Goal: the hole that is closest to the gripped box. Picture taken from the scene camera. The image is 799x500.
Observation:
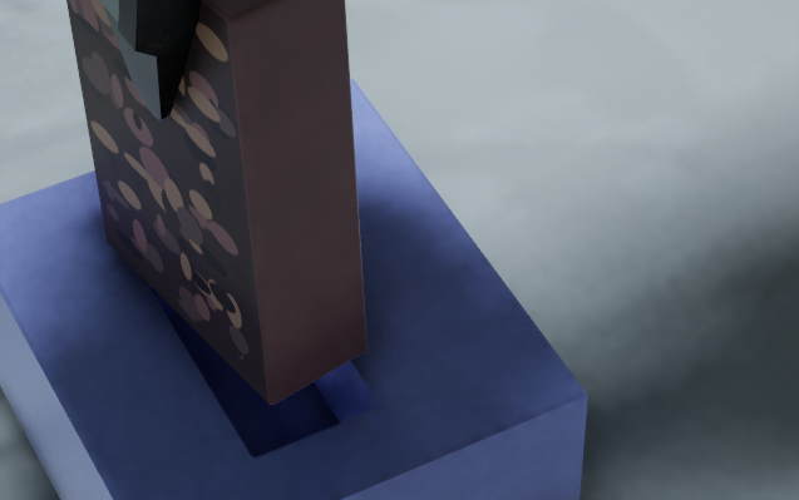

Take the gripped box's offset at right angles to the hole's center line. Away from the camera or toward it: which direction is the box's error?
Away from the camera.
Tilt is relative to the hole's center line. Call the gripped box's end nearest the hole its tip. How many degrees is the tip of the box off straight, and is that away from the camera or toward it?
3°, toward the camera
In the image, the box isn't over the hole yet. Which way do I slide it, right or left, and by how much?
Right, 2.2 mm
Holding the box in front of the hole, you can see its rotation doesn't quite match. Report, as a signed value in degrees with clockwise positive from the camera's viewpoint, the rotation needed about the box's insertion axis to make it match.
+10 degrees
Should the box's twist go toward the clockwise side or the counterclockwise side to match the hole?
clockwise
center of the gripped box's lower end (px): (234, 295)
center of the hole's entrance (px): (248, 323)
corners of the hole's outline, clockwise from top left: (123, 245), (244, 201), (381, 406), (252, 458)
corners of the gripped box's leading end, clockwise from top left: (105, 242), (201, 192), (369, 351), (271, 408)
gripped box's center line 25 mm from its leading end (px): (223, 198)
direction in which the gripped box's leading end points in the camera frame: [0.01, 0.73, 0.69]
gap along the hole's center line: 3.6 mm
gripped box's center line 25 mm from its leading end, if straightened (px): (226, 203)
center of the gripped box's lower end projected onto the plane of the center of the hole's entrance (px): (235, 308)
